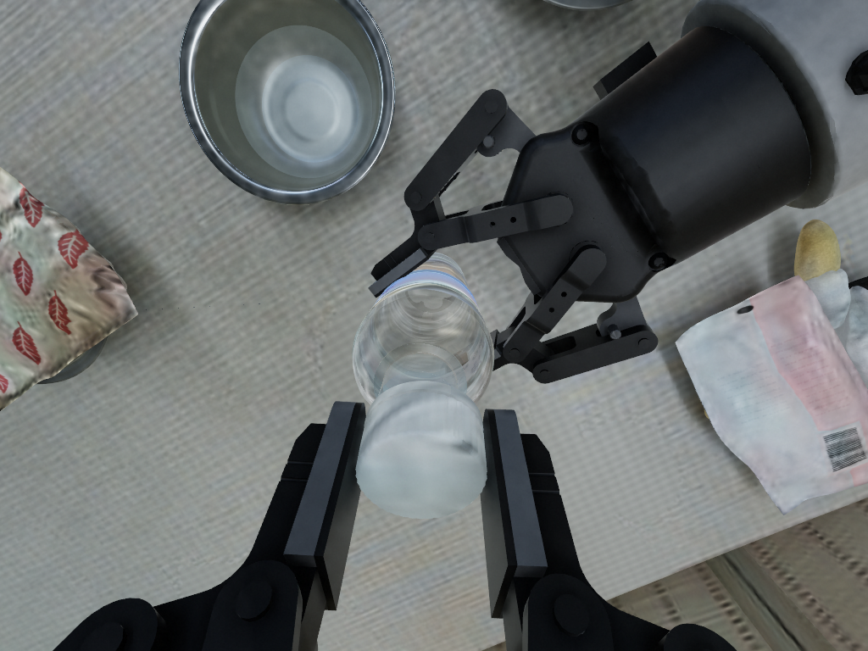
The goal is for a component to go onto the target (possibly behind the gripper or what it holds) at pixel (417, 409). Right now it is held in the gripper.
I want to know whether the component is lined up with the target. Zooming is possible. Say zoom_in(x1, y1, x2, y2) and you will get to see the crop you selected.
zoom_in(310, 240, 550, 480)
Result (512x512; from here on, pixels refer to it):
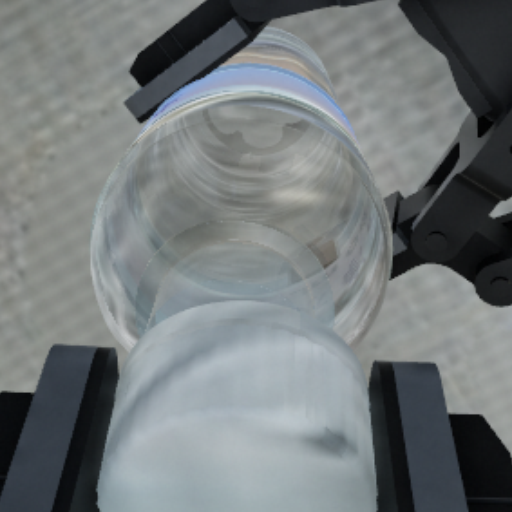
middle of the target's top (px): (229, 362)
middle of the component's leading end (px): (243, 399)
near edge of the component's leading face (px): (254, 300)
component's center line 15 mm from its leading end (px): (239, 503)
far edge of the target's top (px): (221, 442)
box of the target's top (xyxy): [140, 279, 319, 441]
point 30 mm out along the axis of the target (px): (213, 496)
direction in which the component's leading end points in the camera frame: [0.01, -0.52, 0.86]
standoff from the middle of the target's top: 14.9 mm
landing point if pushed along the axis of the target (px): (247, 345)
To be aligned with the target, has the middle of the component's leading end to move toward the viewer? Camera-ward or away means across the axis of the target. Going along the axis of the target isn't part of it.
no
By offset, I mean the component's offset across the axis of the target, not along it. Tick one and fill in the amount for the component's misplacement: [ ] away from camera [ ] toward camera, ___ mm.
Toward camera, 2.9 mm
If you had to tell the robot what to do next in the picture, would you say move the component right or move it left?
I'd say move it left.
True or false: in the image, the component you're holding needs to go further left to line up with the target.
True
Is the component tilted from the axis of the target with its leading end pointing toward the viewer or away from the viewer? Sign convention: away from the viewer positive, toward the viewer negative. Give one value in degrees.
-16
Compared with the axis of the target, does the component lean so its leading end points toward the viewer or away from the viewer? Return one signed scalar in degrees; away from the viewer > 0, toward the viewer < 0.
-16
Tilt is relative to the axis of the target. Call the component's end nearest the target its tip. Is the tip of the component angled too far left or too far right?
Too far left
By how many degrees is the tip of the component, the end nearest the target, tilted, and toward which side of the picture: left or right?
2° to the left
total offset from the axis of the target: 3.7 mm
